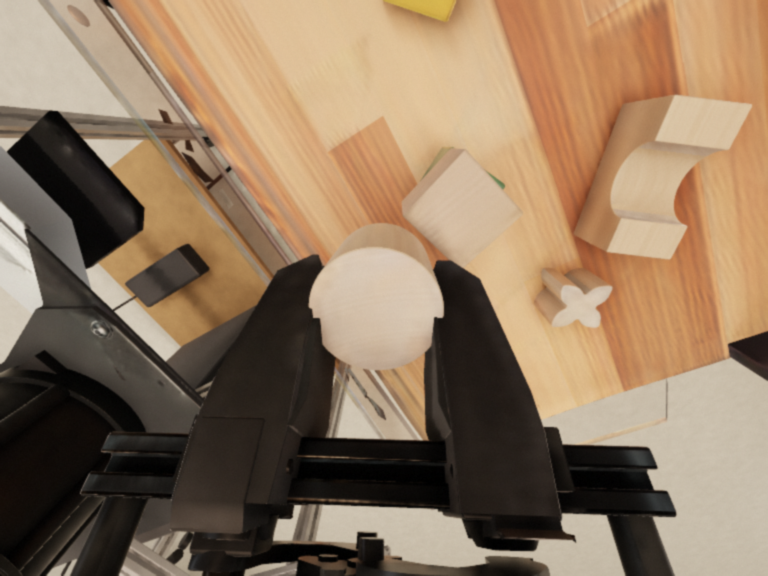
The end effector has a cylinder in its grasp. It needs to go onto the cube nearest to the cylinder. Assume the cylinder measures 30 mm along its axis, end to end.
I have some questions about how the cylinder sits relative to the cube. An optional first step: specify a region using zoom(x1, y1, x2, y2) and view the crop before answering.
zoom(230, 90, 610, 470)
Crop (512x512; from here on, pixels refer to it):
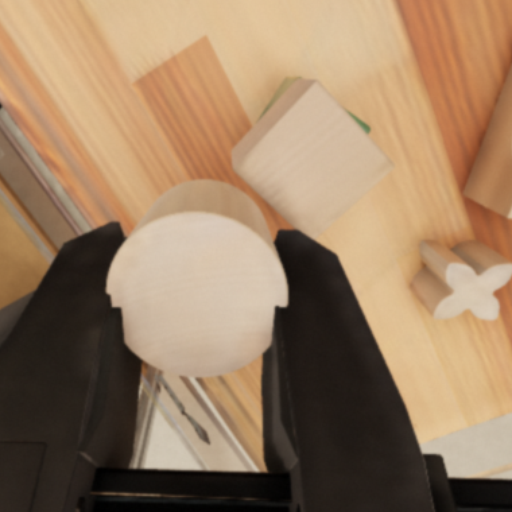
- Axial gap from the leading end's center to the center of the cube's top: 2.2 cm

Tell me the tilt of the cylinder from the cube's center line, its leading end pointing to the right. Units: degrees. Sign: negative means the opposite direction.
-1.6

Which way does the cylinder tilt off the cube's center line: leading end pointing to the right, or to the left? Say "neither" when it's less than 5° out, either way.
neither
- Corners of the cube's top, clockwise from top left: (317, 78), (398, 166), (310, 244), (231, 170)

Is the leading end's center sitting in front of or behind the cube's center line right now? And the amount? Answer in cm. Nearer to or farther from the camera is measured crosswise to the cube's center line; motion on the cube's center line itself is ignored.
Behind, 0.3 cm

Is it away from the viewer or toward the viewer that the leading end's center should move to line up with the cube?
Toward
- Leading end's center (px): (204, 243)
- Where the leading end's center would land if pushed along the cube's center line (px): (208, 212)
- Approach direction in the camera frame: [0.04, -0.42, 0.91]
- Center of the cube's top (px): (314, 168)
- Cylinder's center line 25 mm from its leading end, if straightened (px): (197, 299)

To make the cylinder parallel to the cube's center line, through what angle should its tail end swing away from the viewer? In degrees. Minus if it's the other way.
4.2

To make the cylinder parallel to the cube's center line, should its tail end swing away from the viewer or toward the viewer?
Away
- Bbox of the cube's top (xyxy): [231, 78, 398, 244]
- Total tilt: 4.5°
